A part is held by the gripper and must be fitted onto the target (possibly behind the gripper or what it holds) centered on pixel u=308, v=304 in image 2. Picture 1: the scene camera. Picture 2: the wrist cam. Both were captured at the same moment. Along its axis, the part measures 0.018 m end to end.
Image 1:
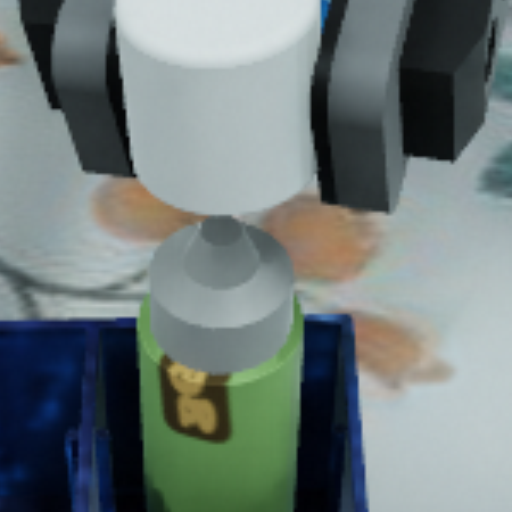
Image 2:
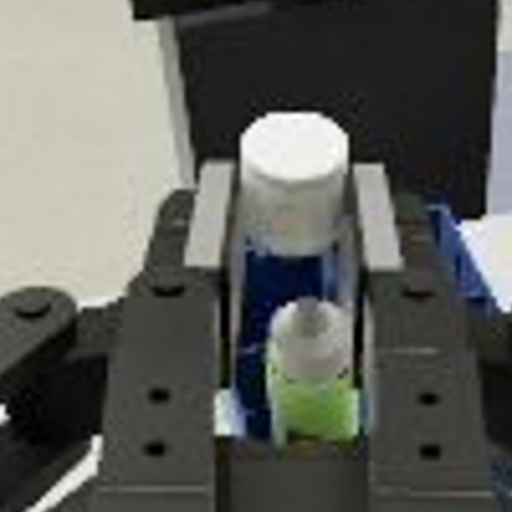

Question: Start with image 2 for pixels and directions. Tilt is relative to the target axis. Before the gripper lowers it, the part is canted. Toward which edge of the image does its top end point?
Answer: Right
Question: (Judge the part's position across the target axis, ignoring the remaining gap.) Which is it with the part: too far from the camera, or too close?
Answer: Too far from the camera, 5 mm.
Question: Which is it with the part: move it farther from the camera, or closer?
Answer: Move it closer to the camera, 5 mm.
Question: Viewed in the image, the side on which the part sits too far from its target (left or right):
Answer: Left
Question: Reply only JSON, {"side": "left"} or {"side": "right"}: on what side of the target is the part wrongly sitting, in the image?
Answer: {"side": "left"}
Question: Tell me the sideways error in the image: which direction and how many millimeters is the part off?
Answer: Left, 2 mm
